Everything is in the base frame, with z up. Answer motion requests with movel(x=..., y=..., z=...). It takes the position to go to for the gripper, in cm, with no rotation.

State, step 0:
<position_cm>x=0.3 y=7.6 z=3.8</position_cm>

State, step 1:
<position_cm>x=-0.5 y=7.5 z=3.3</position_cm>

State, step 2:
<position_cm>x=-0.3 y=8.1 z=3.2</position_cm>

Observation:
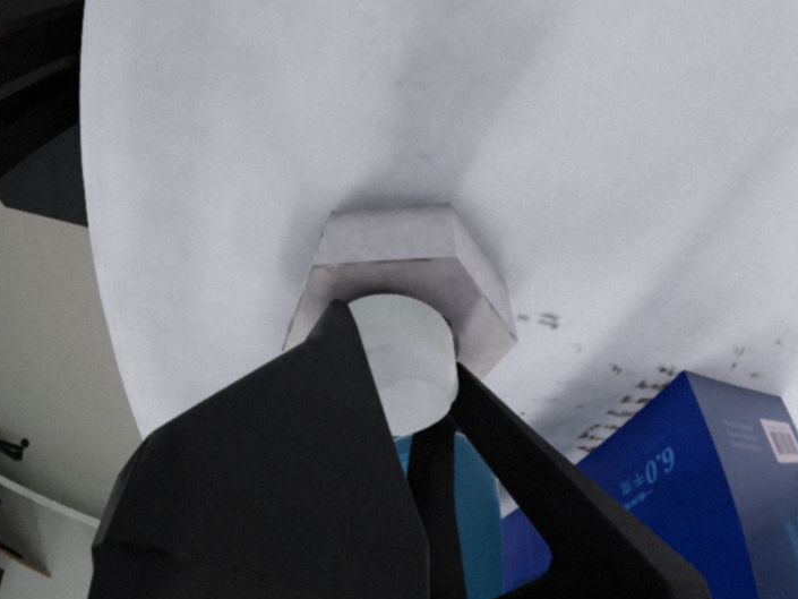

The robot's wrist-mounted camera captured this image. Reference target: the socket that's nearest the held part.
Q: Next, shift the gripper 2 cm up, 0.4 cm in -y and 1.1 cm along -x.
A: movel(x=-1.4, y=7.7, z=5.2)
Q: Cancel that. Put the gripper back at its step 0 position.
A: movel(x=0.3, y=7.6, z=3.8)
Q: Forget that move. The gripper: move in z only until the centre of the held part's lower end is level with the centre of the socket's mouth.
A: movel(x=-0.3, y=8.1, z=2.7)
